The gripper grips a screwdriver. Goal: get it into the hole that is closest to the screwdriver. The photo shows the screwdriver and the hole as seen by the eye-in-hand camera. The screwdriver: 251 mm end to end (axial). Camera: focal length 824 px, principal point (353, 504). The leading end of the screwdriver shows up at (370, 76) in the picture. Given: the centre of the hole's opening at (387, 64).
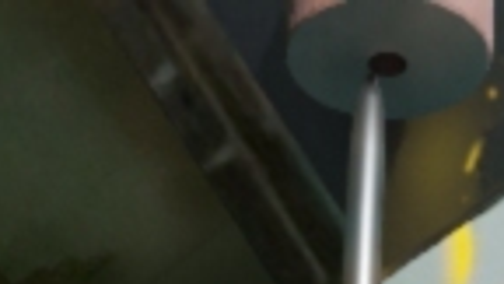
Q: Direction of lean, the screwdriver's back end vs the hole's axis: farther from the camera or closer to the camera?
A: closer
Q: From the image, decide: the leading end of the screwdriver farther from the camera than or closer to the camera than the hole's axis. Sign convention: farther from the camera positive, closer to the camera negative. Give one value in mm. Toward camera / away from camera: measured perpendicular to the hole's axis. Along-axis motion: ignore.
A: -2
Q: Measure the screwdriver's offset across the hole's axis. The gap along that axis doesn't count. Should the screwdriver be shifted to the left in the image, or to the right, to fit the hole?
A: It should be shifted to the right.
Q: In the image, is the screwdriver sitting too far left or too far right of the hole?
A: Left
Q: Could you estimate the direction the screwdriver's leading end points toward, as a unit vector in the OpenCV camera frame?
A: [0.03, -0.96, 0.28]
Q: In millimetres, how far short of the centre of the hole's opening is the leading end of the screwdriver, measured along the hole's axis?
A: 3 mm
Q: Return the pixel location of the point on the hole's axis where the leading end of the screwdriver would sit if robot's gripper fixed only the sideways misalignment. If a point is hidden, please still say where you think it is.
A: (386, 83)
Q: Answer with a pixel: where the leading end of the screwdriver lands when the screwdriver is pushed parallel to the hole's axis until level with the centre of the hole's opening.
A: (371, 57)
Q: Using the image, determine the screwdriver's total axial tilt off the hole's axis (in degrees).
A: 12
